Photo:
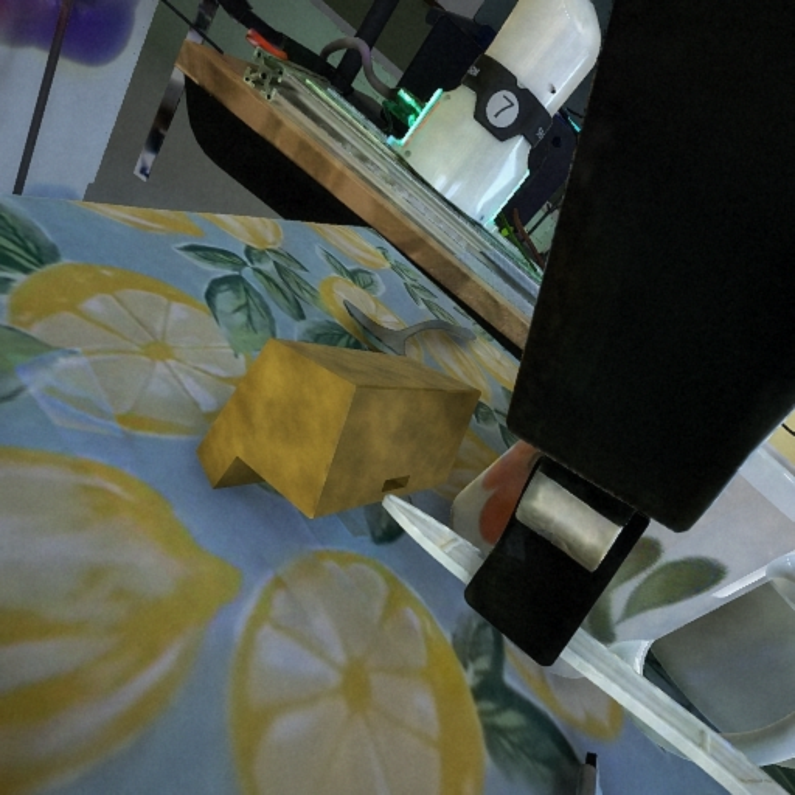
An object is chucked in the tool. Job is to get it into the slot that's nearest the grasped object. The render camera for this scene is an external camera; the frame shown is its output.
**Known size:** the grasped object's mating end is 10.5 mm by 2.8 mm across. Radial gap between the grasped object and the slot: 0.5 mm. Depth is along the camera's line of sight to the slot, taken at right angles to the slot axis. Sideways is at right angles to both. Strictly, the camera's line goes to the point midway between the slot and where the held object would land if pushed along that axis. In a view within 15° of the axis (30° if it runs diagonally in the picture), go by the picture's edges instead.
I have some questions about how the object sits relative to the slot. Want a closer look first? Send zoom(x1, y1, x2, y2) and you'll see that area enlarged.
zoom(310, 450, 470, 610)
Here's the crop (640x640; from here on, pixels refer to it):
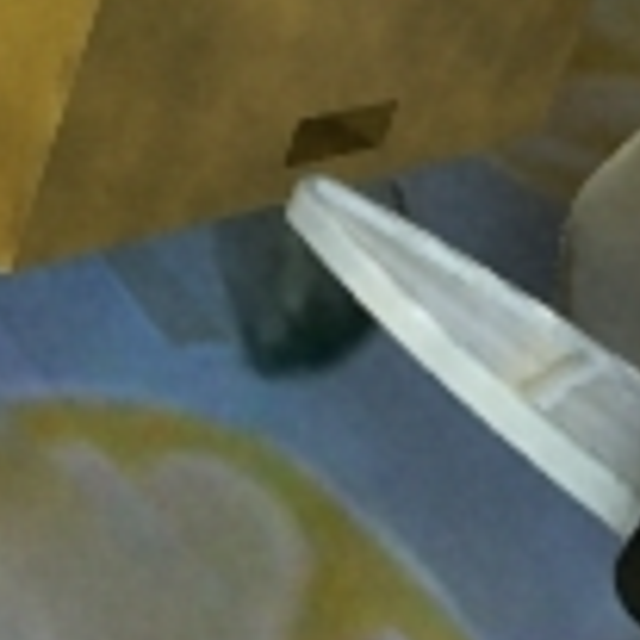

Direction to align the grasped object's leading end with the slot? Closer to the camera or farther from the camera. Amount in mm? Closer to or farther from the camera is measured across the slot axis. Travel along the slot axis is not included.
Farther, 2 mm

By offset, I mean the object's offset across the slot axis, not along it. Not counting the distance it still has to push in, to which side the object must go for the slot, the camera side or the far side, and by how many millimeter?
To the far side, 2 mm.
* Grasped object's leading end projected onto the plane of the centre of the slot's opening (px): (291, 185)
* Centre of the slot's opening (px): (342, 133)
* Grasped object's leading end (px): (298, 189)

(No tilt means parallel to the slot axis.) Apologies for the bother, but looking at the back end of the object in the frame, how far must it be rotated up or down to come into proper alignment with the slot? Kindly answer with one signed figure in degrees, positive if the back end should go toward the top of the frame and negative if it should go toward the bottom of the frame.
+2°

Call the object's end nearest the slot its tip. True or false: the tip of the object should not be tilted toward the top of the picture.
True
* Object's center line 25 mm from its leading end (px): (598, 424)
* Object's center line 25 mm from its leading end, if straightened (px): (597, 406)

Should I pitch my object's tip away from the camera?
Yes.
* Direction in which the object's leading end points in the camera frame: [-0.74, -0.47, 0.48]
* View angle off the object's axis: 67°

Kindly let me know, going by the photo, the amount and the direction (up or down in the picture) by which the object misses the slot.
Down, 5 mm

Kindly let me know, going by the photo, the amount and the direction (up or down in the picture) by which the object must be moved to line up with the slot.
Up, 5 mm
